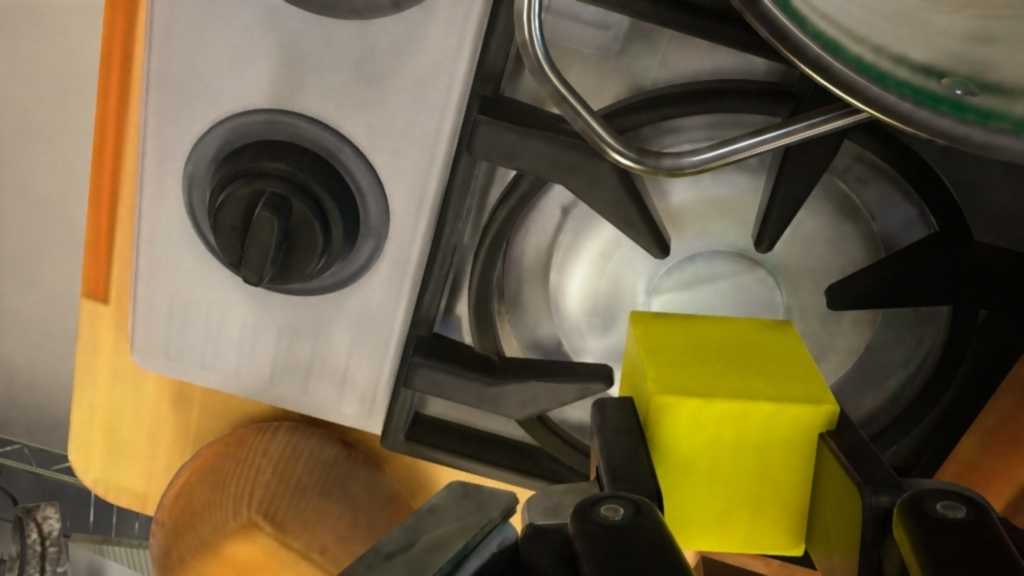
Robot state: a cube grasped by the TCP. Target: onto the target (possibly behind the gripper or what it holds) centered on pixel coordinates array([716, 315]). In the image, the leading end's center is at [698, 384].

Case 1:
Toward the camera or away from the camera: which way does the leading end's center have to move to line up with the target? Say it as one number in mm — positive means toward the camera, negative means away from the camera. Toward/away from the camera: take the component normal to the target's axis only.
-17.9
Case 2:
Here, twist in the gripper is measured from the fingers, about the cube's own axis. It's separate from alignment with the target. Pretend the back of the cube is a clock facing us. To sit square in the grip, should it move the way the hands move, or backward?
It should move backward, 5°.
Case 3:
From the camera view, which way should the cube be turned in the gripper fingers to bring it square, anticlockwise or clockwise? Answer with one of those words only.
anticlockwise
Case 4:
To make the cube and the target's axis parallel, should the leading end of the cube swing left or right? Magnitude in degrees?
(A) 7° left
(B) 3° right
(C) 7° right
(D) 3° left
C
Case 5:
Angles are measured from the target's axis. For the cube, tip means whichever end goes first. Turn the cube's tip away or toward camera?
toward
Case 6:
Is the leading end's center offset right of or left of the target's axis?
Left
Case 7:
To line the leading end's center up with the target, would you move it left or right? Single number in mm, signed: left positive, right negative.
-5.0
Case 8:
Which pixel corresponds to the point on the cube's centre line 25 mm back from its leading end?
[725, 464]
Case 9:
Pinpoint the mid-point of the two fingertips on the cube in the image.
[711, 439]
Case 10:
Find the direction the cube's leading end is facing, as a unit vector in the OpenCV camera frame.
[0.00, -0.43, 0.90]
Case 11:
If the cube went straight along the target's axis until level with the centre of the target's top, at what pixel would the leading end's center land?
[687, 252]
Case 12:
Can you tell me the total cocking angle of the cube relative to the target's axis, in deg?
10°
